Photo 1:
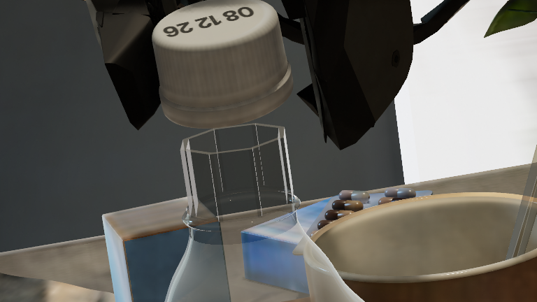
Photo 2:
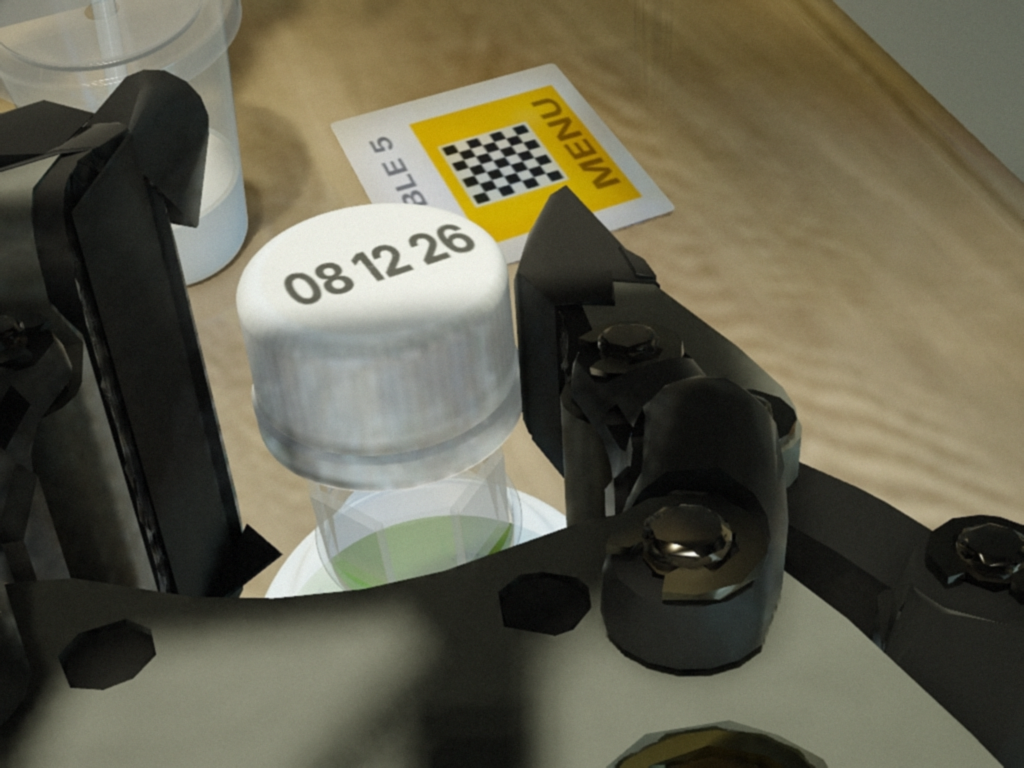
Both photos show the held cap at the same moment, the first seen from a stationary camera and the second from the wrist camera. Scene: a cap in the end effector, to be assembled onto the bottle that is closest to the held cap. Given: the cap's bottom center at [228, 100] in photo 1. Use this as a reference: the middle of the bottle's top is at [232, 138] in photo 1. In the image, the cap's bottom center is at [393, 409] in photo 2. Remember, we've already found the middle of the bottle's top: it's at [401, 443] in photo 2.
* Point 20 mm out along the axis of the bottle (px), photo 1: [221, 57]
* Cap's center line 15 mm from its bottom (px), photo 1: [217, 43]
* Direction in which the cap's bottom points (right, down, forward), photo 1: [0.16, 0.89, 0.44]
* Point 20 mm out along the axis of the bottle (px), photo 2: [381, 340]
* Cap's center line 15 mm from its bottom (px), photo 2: [377, 309]
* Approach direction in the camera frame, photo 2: [0.04, 0.63, 0.77]
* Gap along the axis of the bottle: 9.1 mm
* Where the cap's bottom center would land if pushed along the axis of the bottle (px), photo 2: [401, 453]
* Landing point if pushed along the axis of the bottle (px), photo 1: [233, 136]
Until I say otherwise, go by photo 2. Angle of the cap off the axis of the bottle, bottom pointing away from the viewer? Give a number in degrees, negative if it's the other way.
-11
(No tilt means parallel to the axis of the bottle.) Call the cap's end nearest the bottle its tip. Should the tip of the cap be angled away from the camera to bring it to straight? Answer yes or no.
yes
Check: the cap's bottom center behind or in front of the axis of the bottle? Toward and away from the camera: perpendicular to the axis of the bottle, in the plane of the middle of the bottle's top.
In front
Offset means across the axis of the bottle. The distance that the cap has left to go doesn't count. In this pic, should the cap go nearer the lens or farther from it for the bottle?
Farther
